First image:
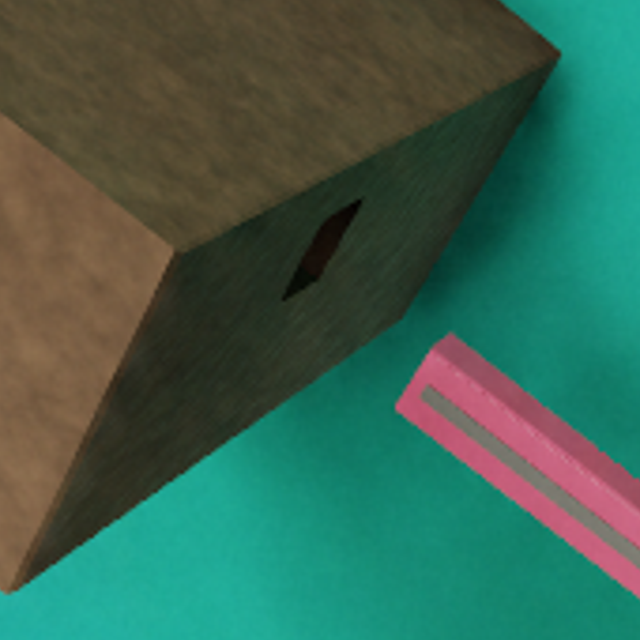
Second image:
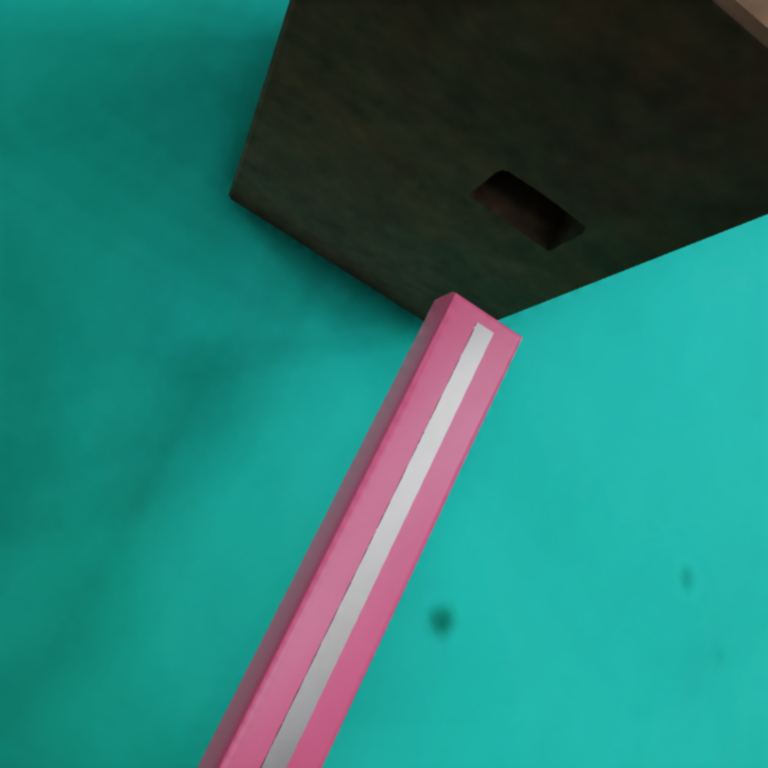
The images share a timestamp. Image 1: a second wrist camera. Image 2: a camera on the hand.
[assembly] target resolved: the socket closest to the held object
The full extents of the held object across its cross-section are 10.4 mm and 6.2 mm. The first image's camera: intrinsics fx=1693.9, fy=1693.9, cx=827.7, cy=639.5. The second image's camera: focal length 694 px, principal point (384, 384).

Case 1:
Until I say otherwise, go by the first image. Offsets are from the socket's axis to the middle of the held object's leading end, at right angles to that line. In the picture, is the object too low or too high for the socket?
It's too low in the picture.

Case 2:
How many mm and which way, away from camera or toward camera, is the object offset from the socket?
3.6 mm toward the camera.

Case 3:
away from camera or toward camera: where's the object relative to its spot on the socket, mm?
toward camera, 3.6 mm

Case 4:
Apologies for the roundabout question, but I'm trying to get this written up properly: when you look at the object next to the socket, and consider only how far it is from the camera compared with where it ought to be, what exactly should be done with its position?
Move it farther from the camera
